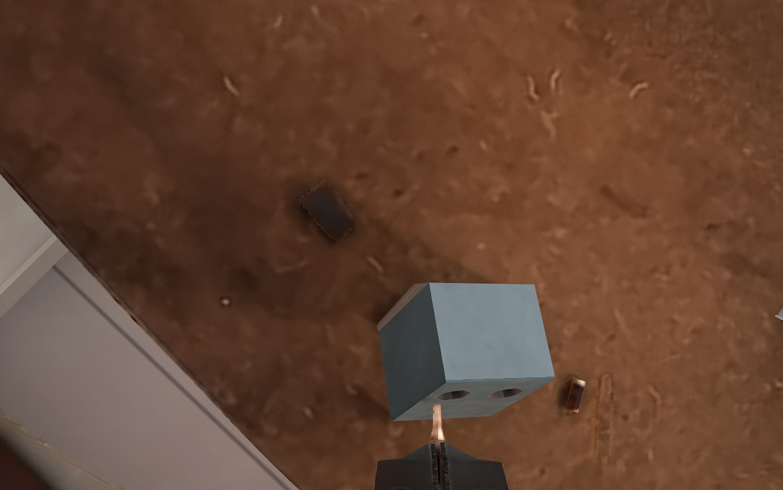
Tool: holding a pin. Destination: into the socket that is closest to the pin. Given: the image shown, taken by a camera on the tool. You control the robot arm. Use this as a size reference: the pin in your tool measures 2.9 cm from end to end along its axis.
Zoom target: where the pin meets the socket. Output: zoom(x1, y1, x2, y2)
zoom(380, 370, 500, 490)
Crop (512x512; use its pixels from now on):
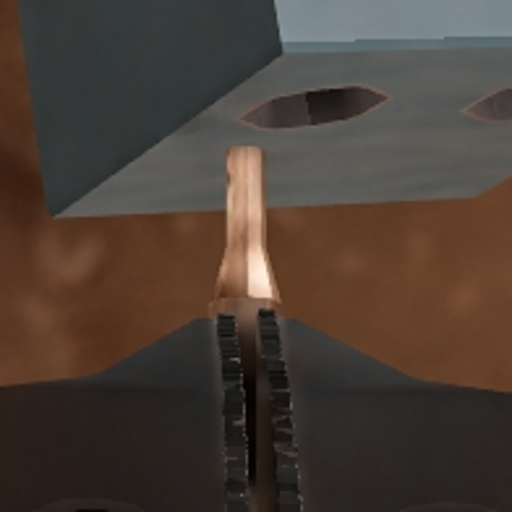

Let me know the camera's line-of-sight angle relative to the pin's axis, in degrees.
76

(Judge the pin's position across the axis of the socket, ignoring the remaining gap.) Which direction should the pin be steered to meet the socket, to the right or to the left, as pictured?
It should be steered to the right.

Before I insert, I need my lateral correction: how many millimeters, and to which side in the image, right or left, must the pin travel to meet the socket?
5 mm, right

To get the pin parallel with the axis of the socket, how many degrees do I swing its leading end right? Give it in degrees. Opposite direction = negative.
-9

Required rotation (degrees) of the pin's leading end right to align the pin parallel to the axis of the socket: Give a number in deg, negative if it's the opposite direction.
-9

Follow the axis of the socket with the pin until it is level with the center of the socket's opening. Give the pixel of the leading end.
(239, 108)

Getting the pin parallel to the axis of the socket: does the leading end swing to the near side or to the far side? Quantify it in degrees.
1 degree to the near side

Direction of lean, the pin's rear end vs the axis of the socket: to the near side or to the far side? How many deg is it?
1 degree to the near side

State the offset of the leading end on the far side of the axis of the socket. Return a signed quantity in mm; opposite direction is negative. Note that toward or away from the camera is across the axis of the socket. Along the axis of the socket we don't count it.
-3

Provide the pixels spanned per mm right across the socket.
15.9

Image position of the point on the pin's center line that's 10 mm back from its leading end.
(245, 312)

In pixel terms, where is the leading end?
(246, 150)

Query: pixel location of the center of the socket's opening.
(314, 108)

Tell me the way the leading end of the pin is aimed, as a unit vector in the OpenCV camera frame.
[0.02, -0.91, 0.41]
